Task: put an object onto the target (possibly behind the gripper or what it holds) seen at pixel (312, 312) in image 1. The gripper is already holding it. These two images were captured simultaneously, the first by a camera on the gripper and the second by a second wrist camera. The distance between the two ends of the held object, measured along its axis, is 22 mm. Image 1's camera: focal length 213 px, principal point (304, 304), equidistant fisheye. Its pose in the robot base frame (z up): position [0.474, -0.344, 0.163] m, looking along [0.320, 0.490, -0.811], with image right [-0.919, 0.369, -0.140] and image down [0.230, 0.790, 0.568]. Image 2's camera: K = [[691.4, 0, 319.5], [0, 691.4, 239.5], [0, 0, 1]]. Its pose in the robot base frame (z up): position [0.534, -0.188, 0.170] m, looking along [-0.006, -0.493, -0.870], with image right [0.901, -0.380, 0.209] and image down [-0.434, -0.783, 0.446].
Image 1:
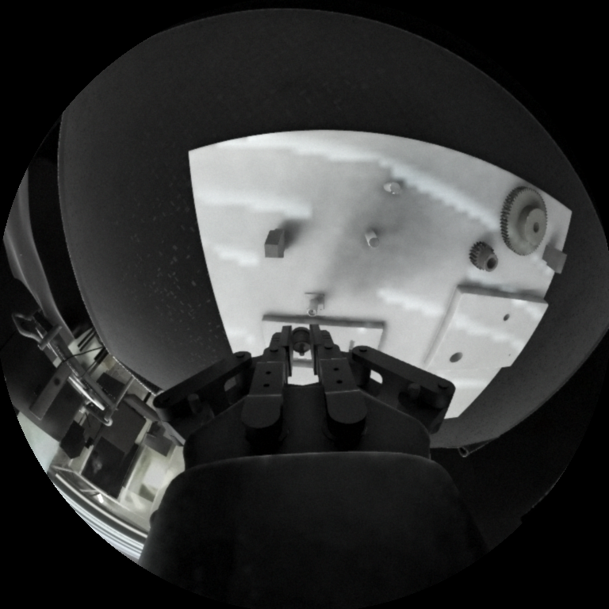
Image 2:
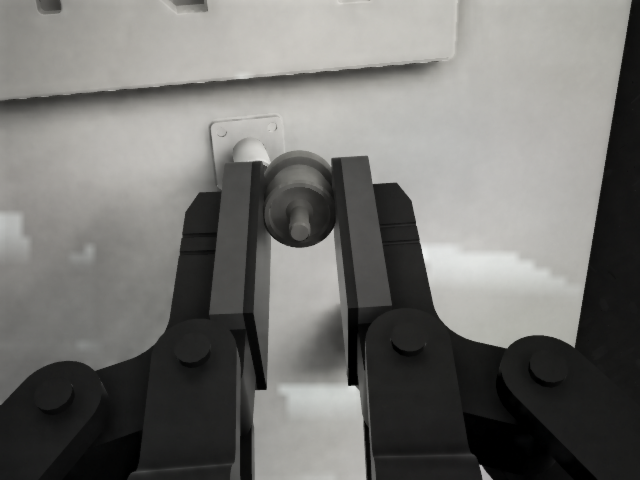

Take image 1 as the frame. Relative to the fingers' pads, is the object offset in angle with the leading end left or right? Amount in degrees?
0°
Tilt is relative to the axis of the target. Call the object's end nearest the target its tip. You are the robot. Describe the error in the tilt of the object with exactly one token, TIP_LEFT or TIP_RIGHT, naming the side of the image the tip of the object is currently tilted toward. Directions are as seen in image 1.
TIP_LEFT
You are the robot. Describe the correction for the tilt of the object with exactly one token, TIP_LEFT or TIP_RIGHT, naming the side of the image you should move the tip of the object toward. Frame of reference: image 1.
TIP_RIGHT
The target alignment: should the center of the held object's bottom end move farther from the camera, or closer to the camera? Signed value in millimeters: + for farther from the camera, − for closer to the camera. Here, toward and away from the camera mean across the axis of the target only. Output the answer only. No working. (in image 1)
-6.4
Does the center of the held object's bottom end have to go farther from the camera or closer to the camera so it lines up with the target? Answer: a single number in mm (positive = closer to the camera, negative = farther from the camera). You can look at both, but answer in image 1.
6.4
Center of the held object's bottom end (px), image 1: (301, 333)
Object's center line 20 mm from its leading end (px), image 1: (301, 352)
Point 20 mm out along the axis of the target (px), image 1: (309, 328)
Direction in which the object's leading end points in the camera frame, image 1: [-0.04, -0.58, 0.81]
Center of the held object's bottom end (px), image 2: (299, 184)
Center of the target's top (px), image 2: (257, 176)
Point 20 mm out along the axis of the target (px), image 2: (270, 212)
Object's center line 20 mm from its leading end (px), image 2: (299, 227)
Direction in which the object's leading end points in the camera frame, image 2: [-0.03, -0.45, 0.89]
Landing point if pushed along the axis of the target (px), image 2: (283, 151)
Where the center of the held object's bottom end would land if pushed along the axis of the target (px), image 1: (304, 317)
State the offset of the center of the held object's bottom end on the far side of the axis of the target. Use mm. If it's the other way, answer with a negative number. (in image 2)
-3.3
